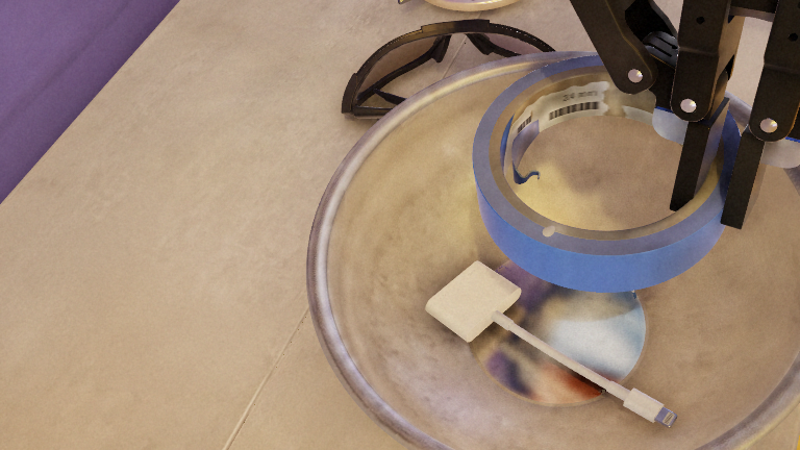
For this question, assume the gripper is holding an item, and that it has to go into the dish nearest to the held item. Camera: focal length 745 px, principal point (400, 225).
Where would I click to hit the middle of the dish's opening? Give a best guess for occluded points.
(554, 231)
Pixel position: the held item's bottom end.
(600, 186)
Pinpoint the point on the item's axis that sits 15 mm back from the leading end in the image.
(601, 161)
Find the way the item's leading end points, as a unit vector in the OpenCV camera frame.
[0.17, 0.57, 0.80]
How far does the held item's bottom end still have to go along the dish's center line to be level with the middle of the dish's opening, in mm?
1.2 mm
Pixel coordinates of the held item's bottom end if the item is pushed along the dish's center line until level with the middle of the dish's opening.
(599, 188)
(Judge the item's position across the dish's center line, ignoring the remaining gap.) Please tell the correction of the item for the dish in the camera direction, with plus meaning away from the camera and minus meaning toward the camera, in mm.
-21.0 mm
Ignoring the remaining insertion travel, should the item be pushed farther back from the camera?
No.
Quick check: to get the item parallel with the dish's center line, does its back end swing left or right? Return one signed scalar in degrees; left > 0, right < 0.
0.1
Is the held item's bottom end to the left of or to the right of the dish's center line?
right
